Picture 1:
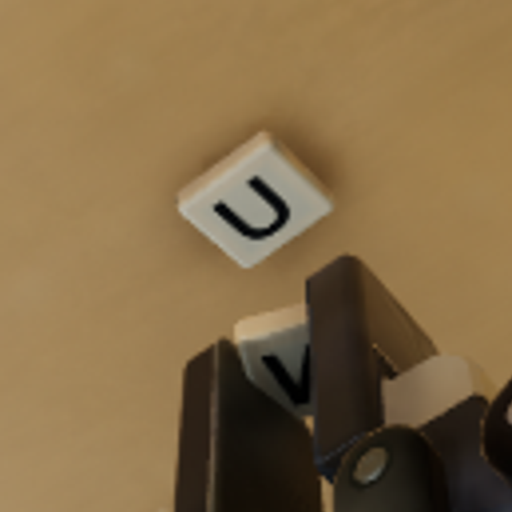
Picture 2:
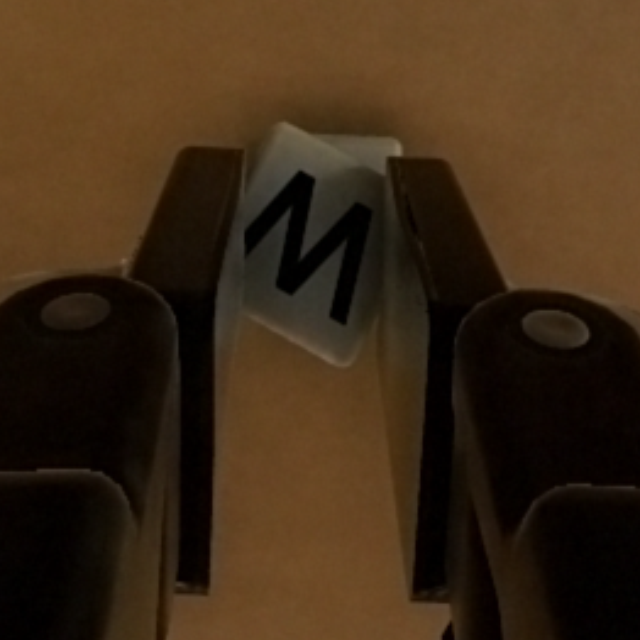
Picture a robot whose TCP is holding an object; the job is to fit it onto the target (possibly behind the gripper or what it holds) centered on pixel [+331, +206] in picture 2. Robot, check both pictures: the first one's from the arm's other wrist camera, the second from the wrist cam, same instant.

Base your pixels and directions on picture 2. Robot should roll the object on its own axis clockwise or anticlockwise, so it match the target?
anticlockwise
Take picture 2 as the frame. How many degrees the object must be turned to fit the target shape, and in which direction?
26° counterclockwise
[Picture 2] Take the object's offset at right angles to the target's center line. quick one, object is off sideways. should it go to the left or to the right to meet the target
to the right
